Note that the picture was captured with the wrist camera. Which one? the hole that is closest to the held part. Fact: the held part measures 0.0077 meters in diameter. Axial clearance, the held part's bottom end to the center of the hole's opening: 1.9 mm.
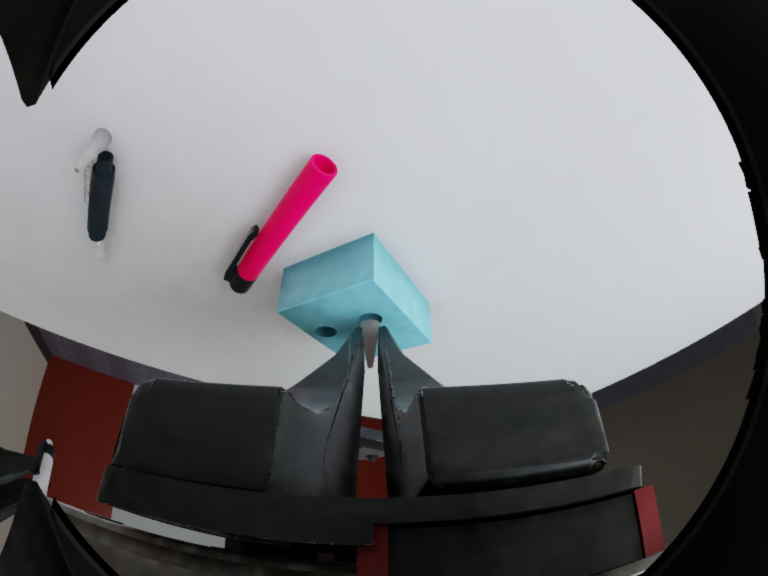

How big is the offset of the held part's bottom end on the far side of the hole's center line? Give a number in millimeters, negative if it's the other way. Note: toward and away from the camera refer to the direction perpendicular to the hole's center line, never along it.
0
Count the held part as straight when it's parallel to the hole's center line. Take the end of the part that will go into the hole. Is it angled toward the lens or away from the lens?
Toward the lens
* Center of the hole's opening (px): (370, 319)
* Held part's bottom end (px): (370, 323)
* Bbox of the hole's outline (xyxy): [358, 313, 382, 325]
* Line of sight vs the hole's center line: 60°
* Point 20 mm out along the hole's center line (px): (370, 363)
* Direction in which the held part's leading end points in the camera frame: [-0.02, -0.87, 0.49]
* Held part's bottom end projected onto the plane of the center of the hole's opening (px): (370, 319)
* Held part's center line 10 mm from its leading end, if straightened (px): (370, 345)
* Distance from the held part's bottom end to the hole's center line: 0 mm
